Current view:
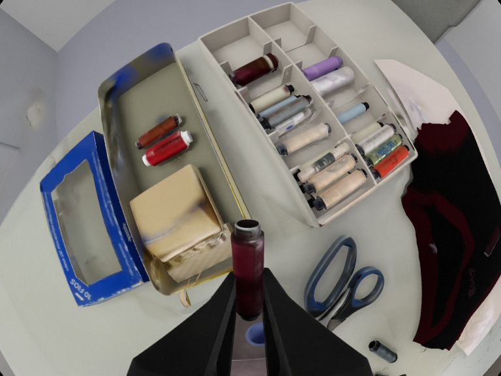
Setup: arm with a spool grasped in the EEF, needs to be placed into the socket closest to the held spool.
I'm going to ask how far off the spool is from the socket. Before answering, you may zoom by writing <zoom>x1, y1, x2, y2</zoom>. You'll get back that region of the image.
<zoom>140, 186, 330, 376</zoom>
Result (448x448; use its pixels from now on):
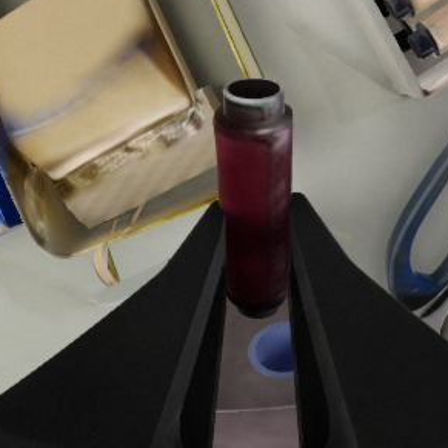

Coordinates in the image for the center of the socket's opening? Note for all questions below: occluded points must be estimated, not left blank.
[285, 348]

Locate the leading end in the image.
[258, 303]

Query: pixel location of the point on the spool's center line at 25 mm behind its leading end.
[256, 230]

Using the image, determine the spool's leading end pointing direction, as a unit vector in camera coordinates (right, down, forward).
[0.01, 0.97, 0.23]

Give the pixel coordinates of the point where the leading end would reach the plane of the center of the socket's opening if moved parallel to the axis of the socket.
[272, 354]

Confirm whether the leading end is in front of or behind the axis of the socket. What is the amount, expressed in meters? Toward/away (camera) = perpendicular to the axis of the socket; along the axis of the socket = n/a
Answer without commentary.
0.0012 m in front

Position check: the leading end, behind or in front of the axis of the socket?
In front

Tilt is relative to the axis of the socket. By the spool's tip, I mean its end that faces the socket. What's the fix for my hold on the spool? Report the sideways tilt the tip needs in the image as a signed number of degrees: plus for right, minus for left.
9°

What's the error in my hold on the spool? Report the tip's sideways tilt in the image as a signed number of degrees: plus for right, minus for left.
-9°
